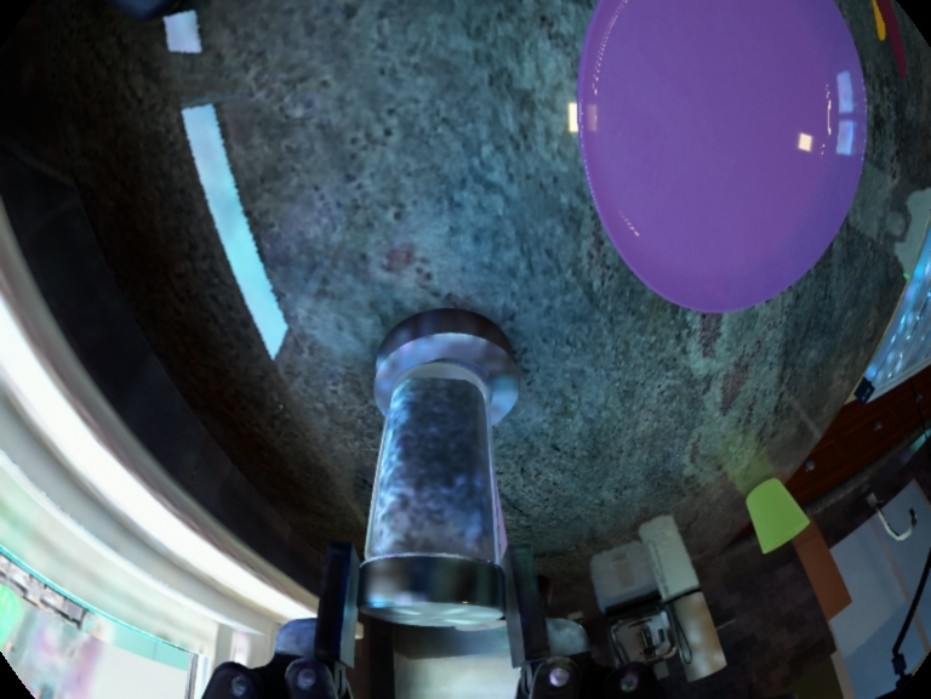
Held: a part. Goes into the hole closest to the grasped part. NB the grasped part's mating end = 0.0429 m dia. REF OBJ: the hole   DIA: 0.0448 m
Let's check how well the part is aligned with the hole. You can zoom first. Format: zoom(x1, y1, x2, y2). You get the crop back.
zoom(230, 230, 680, 680)
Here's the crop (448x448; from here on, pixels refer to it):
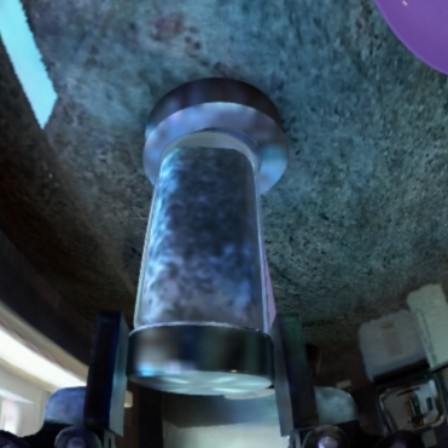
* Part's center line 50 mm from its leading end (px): (203, 268)
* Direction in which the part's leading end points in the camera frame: [-0.01, -0.64, 0.77]
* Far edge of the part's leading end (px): (210, 194)
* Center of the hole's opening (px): (216, 163)
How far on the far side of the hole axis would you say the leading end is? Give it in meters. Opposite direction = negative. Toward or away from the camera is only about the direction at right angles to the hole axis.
-0.013
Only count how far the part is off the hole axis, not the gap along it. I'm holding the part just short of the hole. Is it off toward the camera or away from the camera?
It's off toward the camera.
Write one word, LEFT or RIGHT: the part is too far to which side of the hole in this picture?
LEFT
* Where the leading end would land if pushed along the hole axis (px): (206, 144)
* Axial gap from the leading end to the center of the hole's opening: 0.013 m
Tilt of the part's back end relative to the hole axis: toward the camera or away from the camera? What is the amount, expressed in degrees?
Away, 1°
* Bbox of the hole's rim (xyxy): [169, 127, 262, 193]
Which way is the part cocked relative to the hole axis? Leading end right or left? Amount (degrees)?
Right, 5°
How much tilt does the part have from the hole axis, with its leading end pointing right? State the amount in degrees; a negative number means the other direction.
5
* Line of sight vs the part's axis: 47°
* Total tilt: 5°
